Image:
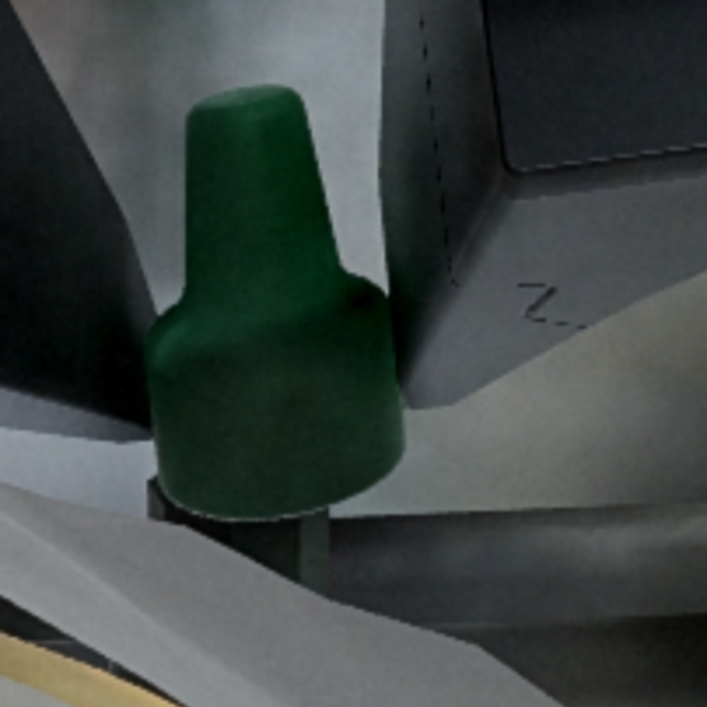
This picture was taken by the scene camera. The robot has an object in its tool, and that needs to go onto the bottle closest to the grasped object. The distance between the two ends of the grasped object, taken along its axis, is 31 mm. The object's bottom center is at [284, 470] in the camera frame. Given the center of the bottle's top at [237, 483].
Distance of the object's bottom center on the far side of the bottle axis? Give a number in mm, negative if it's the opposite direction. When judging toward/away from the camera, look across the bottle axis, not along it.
-9.3

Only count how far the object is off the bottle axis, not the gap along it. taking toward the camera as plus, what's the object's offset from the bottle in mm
+9.3 mm

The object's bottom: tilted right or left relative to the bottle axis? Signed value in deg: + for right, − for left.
+9

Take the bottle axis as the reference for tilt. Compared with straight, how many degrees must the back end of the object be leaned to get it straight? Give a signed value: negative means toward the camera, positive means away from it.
+2°

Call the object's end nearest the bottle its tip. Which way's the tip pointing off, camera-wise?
Away from the camera.

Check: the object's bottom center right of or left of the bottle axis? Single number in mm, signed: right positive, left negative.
+4.0
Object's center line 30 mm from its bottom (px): [225, 106]
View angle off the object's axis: 66°
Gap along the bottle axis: 5.1 mm
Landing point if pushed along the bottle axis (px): [284, 527]
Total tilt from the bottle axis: 9°
